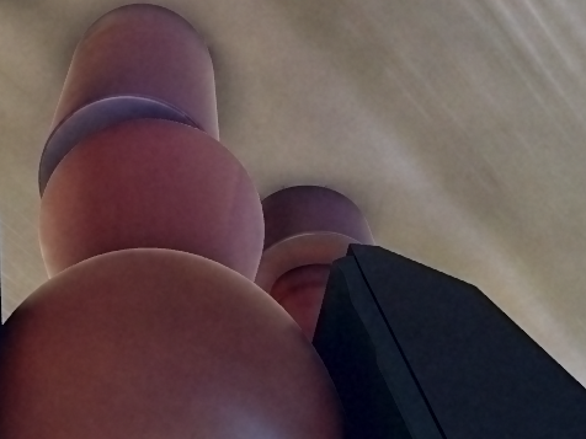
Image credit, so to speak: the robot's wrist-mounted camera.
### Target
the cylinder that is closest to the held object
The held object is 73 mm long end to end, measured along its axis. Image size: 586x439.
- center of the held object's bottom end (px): [150, 229]
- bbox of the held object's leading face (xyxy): [39, 118, 263, 336]
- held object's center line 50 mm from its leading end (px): [140, 401]
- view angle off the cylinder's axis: 40°
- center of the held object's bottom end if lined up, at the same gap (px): [125, 228]
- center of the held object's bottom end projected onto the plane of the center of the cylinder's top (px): [152, 192]

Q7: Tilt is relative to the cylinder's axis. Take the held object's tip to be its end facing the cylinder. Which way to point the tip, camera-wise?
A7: Toward the camera.

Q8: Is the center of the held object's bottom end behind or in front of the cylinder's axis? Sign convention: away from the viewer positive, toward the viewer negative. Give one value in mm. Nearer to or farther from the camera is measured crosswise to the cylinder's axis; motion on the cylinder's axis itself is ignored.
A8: -0.4

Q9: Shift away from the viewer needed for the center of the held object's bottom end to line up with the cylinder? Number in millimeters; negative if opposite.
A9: 0.4
